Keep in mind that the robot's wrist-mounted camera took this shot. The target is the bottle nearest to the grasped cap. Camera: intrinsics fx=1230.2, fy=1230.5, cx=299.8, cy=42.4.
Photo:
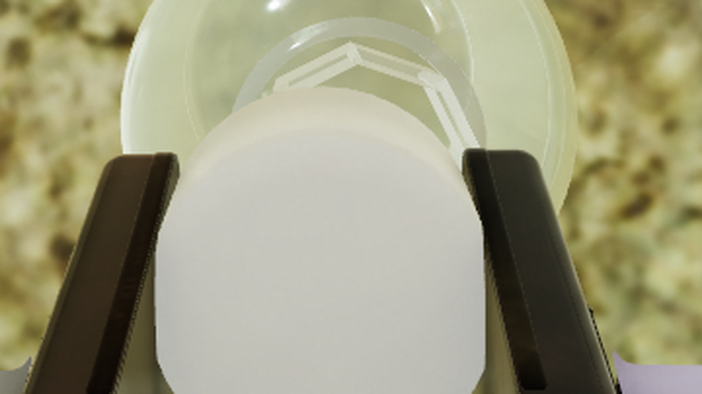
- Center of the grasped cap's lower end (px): (321, 238)
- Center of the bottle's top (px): (364, 170)
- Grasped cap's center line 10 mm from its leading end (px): (321, 273)
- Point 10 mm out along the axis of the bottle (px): (370, 186)
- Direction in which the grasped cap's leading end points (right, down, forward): [0.01, -0.14, 0.99]
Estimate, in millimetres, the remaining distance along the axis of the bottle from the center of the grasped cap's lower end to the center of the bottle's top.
Hard to tell from nearly end-on: about 0 to 6 mm. A look from the side would settle it.
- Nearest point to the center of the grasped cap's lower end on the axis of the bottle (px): (366, 176)
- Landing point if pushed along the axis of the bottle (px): (320, 229)
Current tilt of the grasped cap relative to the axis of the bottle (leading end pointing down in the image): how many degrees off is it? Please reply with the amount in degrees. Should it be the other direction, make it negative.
-6
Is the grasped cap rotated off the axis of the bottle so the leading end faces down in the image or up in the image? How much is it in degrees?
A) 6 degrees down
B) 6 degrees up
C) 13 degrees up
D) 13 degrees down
B
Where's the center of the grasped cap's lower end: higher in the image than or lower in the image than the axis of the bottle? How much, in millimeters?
6 mm lower
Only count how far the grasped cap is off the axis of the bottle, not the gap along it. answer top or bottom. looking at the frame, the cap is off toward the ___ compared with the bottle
bottom
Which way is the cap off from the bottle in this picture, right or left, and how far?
Left, 4 mm
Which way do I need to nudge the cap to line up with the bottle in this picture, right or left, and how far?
Right, 4 mm
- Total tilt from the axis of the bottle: 6 degrees
